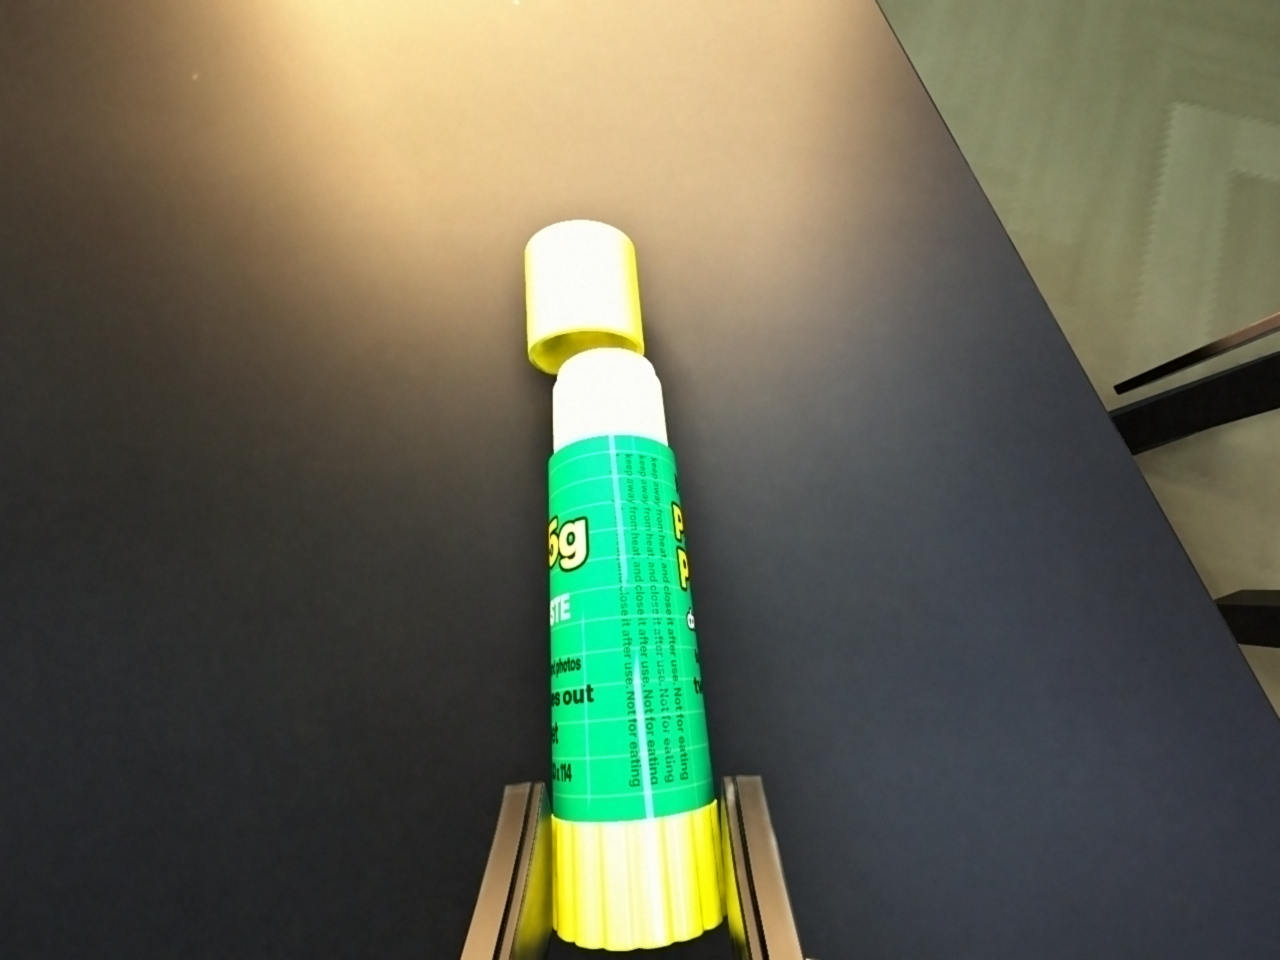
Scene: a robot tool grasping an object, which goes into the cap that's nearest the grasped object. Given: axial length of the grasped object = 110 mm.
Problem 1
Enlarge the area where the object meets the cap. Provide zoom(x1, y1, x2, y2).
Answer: zoom(280, 260, 980, 960)
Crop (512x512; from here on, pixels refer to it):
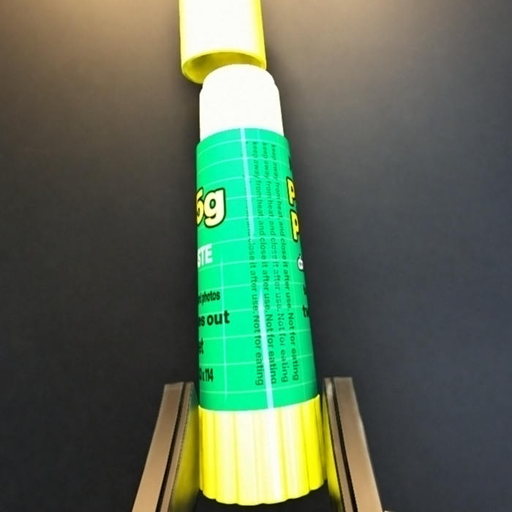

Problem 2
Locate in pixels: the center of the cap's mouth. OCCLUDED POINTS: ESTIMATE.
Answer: (224, 70)

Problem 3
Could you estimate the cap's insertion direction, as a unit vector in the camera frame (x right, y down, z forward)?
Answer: [-0.08, -0.98, 0.20]

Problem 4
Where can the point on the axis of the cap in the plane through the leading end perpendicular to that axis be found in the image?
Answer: (225, 90)

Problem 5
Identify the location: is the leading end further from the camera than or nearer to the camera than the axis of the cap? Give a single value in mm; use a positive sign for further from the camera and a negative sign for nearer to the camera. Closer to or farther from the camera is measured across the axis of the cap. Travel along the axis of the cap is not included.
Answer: -3.3

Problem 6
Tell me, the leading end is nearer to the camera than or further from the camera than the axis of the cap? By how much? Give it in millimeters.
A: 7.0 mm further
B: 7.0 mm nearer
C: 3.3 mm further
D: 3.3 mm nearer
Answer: D

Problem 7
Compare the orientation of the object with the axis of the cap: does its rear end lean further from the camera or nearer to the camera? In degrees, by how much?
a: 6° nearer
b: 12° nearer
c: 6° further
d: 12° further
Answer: b

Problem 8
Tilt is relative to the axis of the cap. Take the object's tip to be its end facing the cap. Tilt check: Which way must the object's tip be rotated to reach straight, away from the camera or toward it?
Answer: The tip must be rotated 12° toward the camera.

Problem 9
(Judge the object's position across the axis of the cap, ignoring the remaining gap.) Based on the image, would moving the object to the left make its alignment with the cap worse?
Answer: No

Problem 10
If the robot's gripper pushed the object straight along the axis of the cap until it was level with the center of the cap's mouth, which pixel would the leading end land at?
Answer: (237, 65)

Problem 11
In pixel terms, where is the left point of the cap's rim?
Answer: (185, 72)

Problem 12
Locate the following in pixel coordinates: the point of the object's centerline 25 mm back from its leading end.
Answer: (243, 150)

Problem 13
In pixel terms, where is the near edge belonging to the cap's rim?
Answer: (222, 51)

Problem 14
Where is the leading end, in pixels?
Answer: (238, 85)

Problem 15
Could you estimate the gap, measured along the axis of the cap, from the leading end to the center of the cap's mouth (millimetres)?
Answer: 7.5 mm

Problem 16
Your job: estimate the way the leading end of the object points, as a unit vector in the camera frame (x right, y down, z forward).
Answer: [-0.08, -0.91, 0.40]

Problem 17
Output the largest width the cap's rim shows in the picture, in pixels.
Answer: 77 px

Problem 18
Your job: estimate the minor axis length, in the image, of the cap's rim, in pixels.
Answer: 33 px

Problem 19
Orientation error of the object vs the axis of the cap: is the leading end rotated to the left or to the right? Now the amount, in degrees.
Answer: Right, 1°
